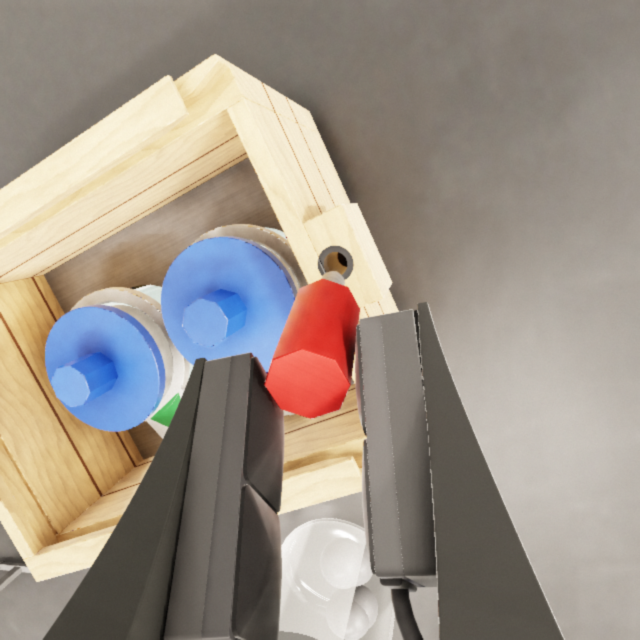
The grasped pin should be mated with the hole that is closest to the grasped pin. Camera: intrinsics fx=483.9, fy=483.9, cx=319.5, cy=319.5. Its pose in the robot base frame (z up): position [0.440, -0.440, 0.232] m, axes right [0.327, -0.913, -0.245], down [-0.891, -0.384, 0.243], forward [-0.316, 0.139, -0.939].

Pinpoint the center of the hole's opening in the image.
[335, 264]

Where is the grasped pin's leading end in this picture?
[334, 275]

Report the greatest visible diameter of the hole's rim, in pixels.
25

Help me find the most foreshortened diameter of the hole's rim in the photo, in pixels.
23

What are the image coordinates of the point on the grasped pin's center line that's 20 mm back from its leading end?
[324, 313]

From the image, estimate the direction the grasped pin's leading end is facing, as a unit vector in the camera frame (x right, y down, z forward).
[0.13, -0.49, 0.86]

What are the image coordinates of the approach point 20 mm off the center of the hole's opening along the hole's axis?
[318, 274]

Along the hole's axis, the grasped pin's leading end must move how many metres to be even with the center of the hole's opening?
Hard to tell from nearly end-on: about 0.0180 to 0.0330 m. A look from the side would settle it.

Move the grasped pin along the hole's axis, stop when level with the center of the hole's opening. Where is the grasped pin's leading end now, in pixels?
[350, 264]

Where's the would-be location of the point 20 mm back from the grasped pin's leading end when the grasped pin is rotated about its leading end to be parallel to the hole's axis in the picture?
[314, 290]

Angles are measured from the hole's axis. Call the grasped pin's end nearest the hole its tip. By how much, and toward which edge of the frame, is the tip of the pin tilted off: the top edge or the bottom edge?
15° toward the top edge

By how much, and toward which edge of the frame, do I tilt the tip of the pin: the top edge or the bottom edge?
15° toward the bottom edge

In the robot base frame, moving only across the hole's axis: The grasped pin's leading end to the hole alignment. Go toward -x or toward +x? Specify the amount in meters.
0.0015 m -x

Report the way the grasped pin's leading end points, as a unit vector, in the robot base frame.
[0.20, 0.19, -0.96]

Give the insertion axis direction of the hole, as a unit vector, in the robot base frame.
[0.00, 0.00, -1.00]
